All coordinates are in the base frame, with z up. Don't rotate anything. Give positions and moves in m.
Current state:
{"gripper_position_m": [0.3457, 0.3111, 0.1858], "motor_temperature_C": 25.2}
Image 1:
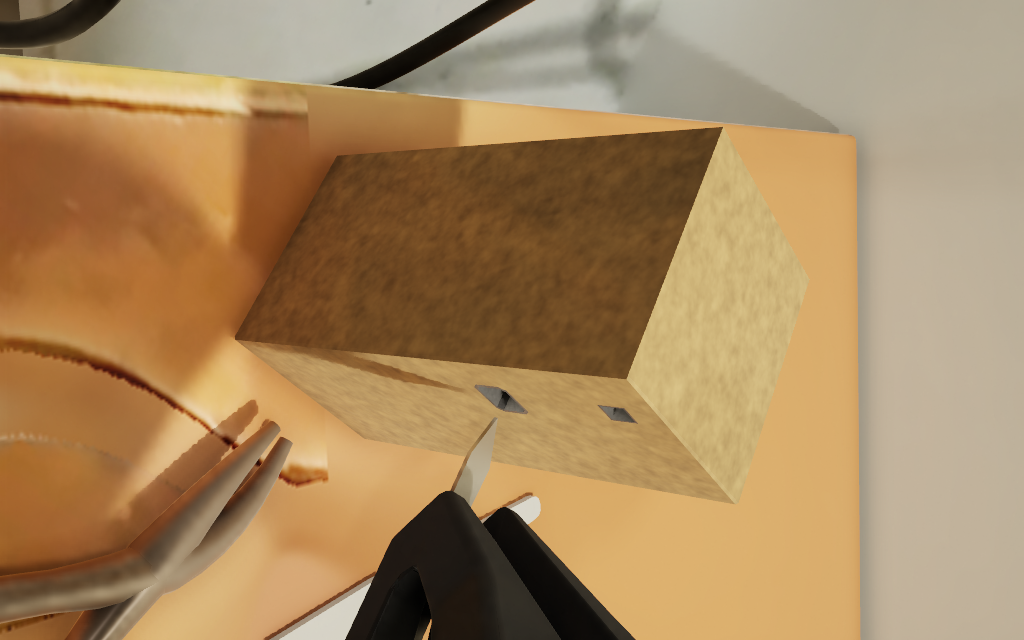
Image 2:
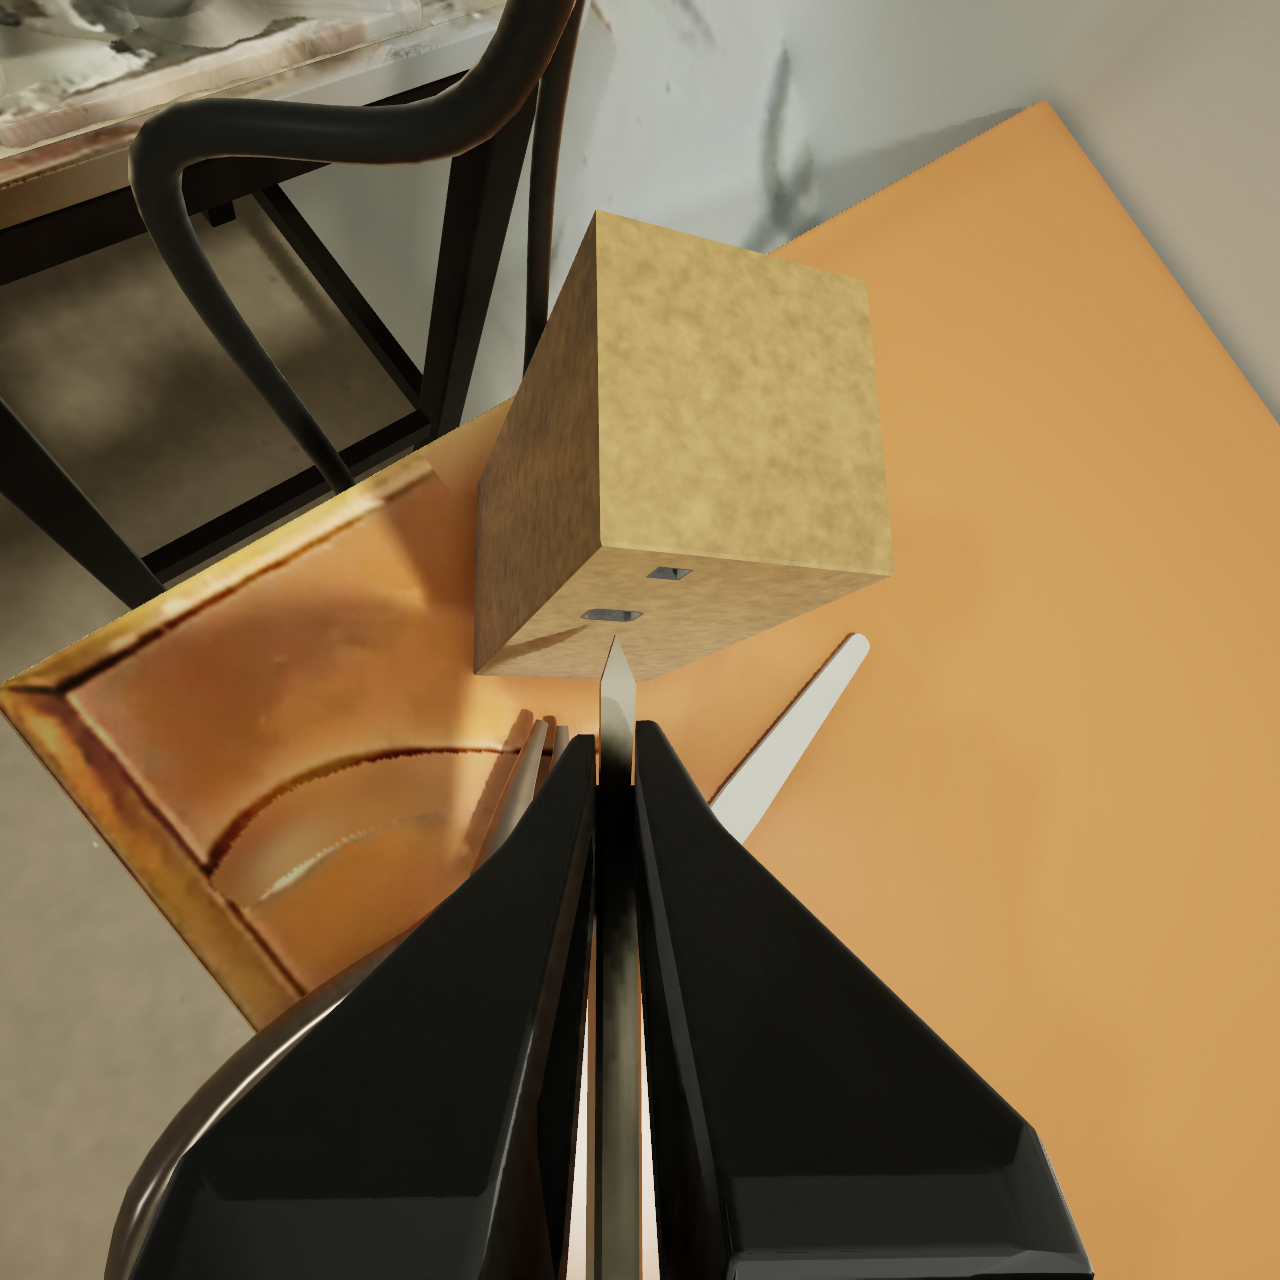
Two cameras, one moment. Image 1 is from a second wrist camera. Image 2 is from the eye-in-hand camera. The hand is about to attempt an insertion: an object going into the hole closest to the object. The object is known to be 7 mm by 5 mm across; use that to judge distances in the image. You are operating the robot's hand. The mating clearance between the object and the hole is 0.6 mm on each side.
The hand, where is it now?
[0.3457, 0.3111, 0.1858]
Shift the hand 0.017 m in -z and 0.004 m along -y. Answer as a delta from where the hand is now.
[0.0000, -0.0040, -0.0170]
